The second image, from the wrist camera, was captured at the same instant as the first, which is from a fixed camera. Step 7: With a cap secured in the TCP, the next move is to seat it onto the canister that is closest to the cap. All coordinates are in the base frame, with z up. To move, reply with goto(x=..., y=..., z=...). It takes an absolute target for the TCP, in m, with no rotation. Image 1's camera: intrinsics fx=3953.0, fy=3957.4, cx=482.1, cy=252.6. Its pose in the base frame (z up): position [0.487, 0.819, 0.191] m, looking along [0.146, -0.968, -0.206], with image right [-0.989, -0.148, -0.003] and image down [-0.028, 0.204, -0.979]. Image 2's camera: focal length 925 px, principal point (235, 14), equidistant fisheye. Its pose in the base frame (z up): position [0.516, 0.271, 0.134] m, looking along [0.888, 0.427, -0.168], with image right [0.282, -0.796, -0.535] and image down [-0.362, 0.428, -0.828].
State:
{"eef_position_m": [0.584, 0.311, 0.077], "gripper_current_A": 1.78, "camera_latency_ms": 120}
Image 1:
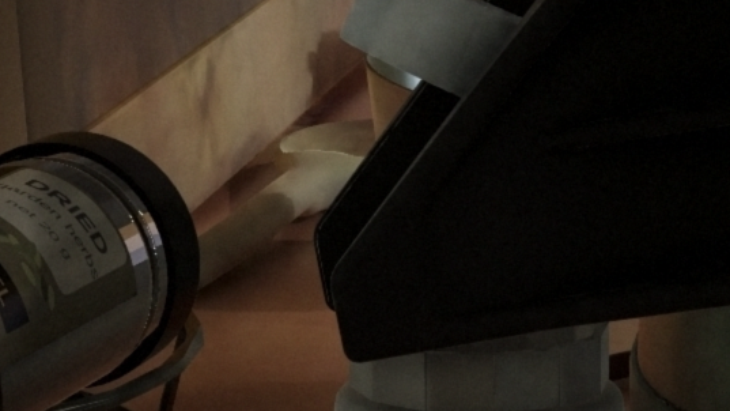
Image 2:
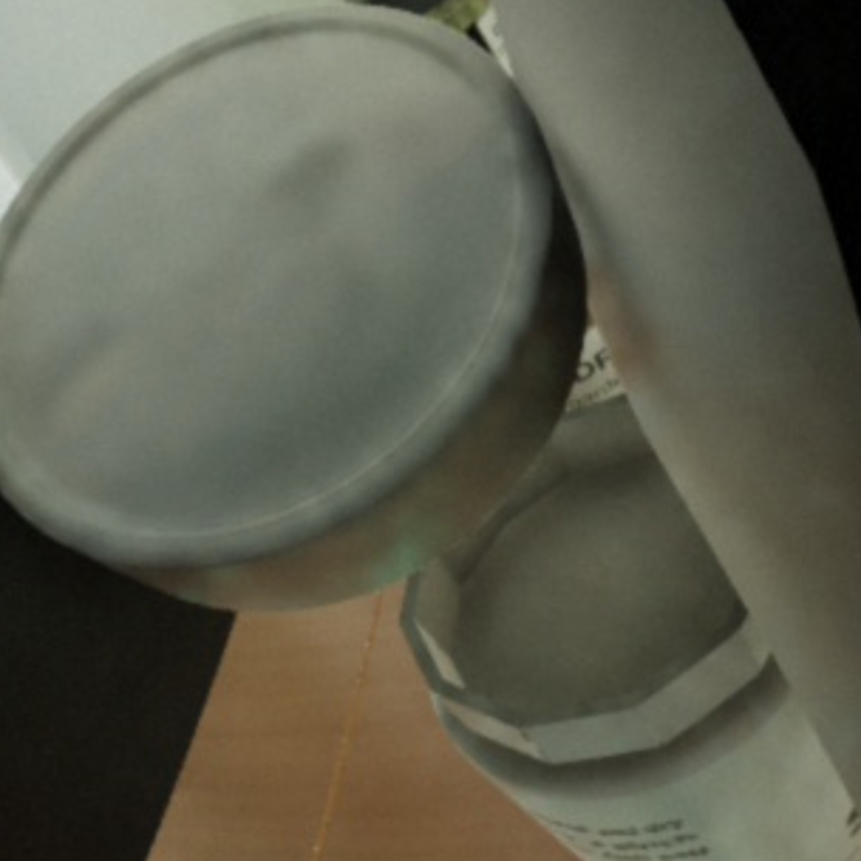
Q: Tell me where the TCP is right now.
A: [0.584, 0.311, 0.077]

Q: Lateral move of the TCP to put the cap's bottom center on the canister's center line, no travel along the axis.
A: goto(x=0.586, y=0.302, z=0.077)

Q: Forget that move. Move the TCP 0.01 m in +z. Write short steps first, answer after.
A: Now at [0.584, 0.311, 0.077]
Move by [0.000, 0.000, 0.010]
x: 0.584 + 0.000 = 0.584
y: 0.311 + 0.000 = 0.311
z: 0.077 + 0.010 = 0.087
Answer: goto(x=0.584, y=0.311, z=0.087)
